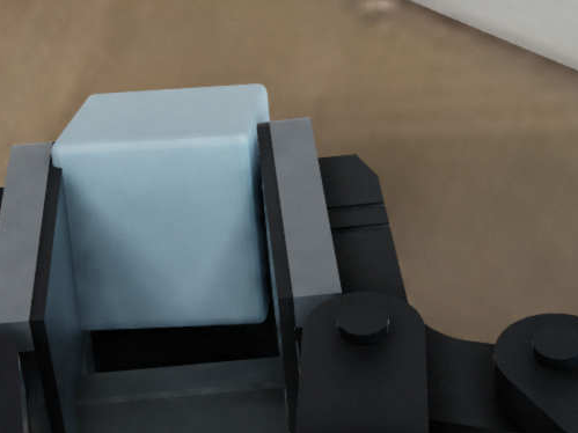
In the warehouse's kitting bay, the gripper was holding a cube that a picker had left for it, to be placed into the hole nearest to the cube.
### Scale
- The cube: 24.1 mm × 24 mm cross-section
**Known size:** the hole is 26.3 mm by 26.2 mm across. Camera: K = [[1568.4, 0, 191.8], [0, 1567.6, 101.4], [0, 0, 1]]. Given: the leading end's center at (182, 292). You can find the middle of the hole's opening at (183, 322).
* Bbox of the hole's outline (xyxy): [72, 275, 293, 375]
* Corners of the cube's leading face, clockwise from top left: (107, 262), (282, 254), (267, 326), (71, 334)
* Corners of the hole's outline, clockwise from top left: (86, 293), (280, 275), (293, 355), (72, 375)
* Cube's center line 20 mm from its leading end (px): (166, 143)
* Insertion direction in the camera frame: [0.10, 0.96, 0.25]
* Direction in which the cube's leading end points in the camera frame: [0.10, 0.96, 0.25]

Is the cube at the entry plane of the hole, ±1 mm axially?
No

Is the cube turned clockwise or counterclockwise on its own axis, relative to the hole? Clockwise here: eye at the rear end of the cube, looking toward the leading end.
Clockwise

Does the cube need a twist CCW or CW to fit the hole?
It needs a 7.7° twist CCW.

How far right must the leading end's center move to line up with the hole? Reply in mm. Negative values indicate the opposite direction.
-0.3

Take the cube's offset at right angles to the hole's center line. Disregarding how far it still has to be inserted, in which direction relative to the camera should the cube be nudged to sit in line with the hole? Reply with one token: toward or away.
toward

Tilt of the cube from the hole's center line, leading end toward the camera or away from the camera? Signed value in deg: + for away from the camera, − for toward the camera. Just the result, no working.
0.3

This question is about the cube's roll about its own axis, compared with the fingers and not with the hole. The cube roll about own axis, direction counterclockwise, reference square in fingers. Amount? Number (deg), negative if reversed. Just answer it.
-6.9
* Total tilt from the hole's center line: 0.3 degrees
